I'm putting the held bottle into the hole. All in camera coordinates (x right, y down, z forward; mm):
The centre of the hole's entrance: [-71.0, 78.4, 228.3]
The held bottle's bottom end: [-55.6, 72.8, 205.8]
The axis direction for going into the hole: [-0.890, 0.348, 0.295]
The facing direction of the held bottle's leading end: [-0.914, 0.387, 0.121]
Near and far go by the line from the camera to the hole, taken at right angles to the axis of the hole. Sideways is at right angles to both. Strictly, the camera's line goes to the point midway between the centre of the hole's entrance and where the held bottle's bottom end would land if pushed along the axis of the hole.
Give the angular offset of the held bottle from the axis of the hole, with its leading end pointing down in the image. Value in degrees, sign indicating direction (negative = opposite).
4
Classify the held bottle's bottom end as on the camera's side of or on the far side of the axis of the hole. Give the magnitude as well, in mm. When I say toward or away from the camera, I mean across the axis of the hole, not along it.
camera's side, 16.0 mm
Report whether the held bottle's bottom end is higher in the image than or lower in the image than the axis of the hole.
lower
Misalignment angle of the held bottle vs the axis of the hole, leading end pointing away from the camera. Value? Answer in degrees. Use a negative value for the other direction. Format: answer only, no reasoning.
-10
